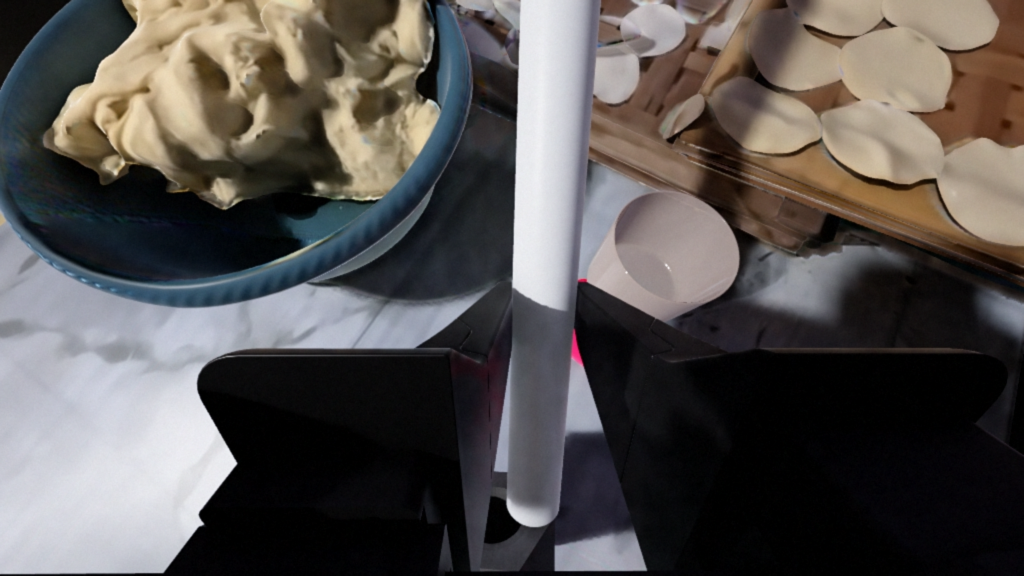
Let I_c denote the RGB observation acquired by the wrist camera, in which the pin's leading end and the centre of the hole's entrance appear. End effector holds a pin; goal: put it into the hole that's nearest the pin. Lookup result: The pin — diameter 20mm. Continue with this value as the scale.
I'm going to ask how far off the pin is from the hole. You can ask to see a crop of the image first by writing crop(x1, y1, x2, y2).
crop(420, 276, 720, 576)
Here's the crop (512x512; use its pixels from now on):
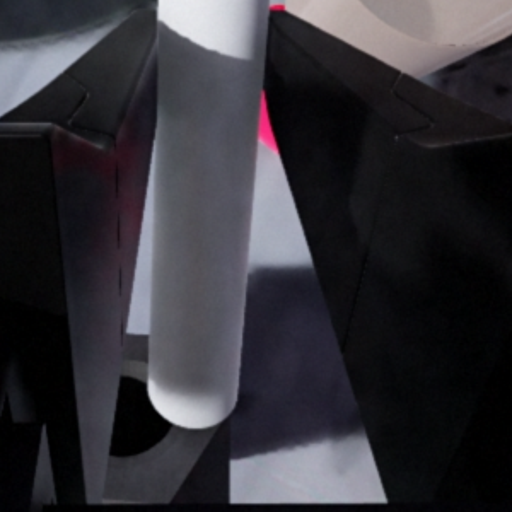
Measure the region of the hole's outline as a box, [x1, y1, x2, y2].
[72, 360, 177, 456]
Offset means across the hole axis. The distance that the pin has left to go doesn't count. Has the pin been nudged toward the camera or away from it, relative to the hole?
Away from it
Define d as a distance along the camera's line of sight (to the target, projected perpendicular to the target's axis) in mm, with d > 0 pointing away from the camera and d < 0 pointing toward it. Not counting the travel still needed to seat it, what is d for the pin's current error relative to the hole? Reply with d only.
2.1
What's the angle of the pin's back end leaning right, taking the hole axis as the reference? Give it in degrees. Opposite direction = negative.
3
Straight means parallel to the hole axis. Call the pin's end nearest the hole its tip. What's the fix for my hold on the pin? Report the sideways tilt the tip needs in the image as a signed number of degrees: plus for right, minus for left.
3°
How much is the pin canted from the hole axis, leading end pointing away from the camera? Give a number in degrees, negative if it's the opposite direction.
0
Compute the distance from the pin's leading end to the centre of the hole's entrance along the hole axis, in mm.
1.6
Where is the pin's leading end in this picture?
[192, 386]
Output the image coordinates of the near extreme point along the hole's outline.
[123, 456]
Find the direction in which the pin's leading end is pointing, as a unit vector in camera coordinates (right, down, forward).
[-0.03, 0.96, 0.27]
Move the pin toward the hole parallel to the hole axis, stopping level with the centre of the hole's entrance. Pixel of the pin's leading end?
[192, 392]
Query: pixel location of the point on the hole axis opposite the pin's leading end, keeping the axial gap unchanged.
[124, 398]
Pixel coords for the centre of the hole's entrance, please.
[125, 404]
